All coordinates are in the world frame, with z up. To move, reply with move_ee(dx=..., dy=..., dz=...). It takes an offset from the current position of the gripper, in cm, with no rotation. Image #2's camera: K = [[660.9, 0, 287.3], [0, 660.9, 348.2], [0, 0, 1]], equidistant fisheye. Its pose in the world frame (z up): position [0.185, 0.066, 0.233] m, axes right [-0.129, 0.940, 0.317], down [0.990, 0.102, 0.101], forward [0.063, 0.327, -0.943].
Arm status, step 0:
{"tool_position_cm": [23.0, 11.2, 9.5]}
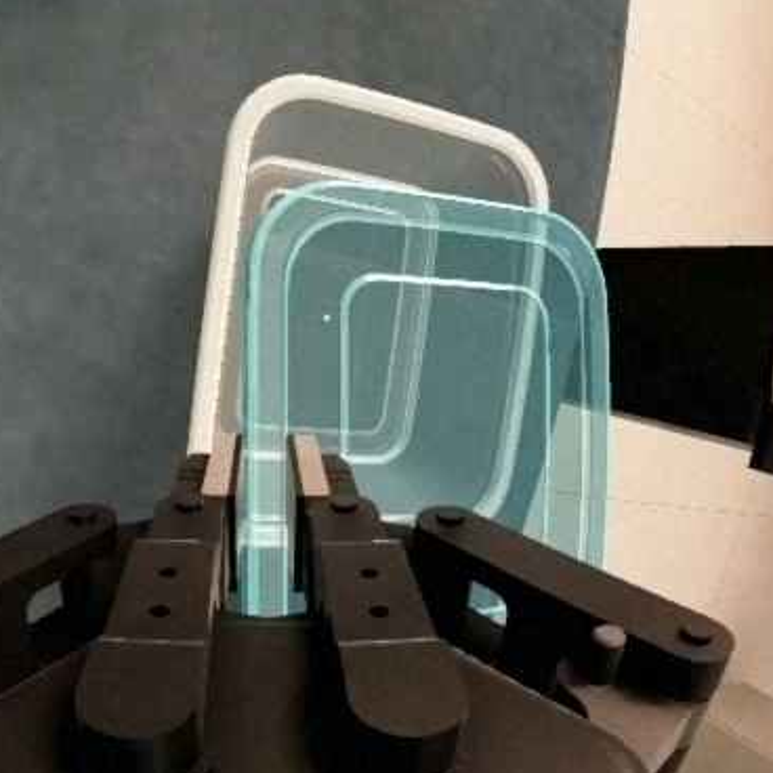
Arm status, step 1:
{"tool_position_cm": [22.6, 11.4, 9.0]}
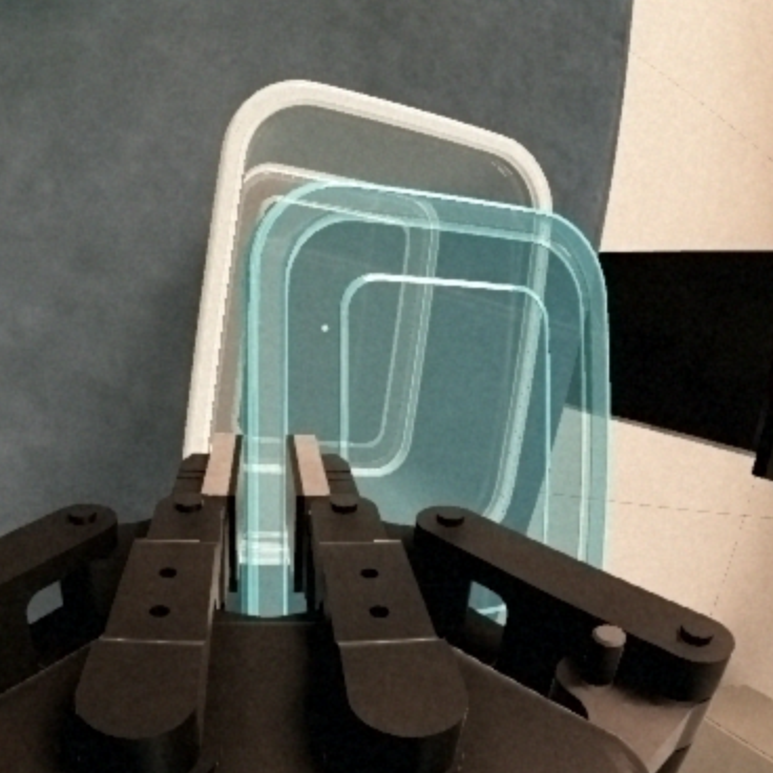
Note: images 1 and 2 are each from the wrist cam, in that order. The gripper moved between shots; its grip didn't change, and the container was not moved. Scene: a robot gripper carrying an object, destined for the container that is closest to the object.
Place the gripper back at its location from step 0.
move_ee(dx=0.4, dy=-0.2, dz=0.5)
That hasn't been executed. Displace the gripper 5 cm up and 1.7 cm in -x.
move_ee(dx=-1.7, dy=0.0, dz=5.0)
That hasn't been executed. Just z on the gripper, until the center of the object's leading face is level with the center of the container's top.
move_ee(dx=0.0, dy=0.0, dz=-2.1)
